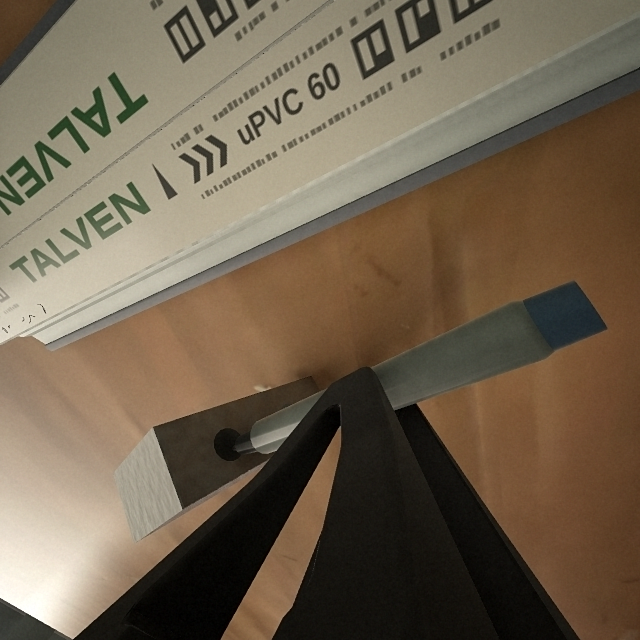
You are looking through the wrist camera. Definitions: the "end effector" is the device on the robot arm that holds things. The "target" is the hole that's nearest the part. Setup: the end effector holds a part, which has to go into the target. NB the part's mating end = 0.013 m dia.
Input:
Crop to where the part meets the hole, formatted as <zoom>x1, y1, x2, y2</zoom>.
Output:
<zoom>200, 380, 330, 510</zoom>
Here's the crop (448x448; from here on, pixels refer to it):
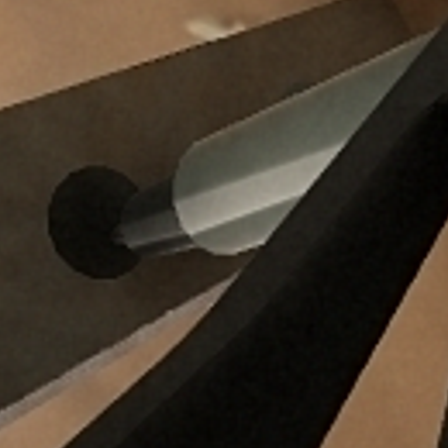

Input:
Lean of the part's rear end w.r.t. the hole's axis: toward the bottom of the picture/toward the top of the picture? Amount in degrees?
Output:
down, 9 degrees

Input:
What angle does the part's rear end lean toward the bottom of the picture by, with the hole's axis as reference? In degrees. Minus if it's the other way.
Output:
9

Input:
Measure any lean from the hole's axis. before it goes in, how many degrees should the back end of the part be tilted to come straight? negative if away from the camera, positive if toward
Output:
-5°

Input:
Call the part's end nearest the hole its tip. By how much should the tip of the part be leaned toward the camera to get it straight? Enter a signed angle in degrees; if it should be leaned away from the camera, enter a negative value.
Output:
5°
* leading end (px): (116, 236)
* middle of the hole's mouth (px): (101, 220)
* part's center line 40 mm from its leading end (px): (307, 158)
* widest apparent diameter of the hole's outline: 116 px
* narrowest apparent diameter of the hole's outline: 102 px
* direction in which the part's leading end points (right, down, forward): [-0.68, 0.45, 0.58]
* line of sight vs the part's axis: 31 degrees
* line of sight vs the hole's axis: 34 degrees
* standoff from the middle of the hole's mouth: 1.5 mm
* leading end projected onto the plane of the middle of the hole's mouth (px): (110, 240)
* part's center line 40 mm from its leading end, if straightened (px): (294, 96)
